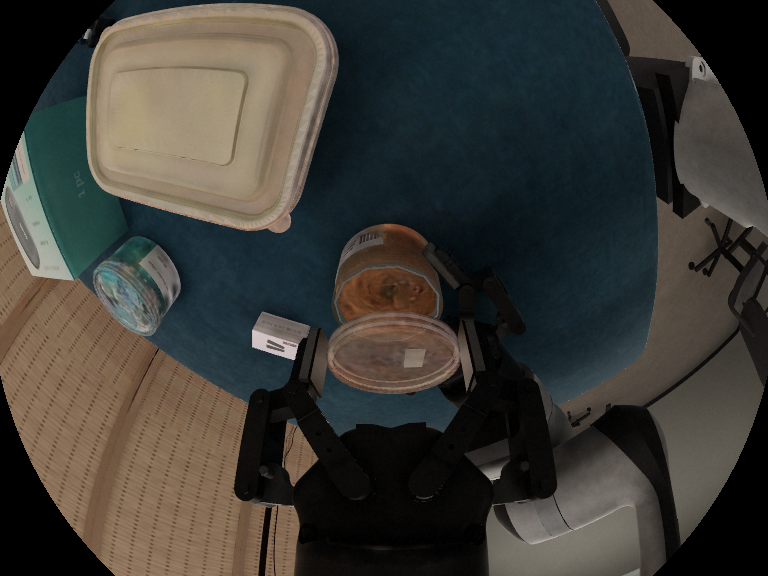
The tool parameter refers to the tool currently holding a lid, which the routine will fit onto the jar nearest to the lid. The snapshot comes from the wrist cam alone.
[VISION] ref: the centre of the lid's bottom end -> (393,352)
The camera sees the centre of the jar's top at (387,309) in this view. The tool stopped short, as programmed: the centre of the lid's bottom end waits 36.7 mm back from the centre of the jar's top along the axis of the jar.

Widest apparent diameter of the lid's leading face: 130 px
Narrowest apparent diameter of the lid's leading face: 70 px
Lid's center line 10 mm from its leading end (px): (393,365)
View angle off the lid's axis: 58.4°
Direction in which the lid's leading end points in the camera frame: [0.01, -0.70, 0.71]
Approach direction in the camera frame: [0.00, -0.64, 0.77]
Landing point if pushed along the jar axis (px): (392,313)

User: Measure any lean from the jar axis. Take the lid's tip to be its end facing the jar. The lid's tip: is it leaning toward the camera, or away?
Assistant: toward

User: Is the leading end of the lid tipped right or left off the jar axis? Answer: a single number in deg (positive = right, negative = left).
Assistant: +0.3

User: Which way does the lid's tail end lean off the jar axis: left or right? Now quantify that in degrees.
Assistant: Left, 0.3°

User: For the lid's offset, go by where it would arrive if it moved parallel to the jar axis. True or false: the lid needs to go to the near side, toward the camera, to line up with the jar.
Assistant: True

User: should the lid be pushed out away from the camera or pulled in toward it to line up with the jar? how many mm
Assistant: pulled in toward the camera, 5 mm
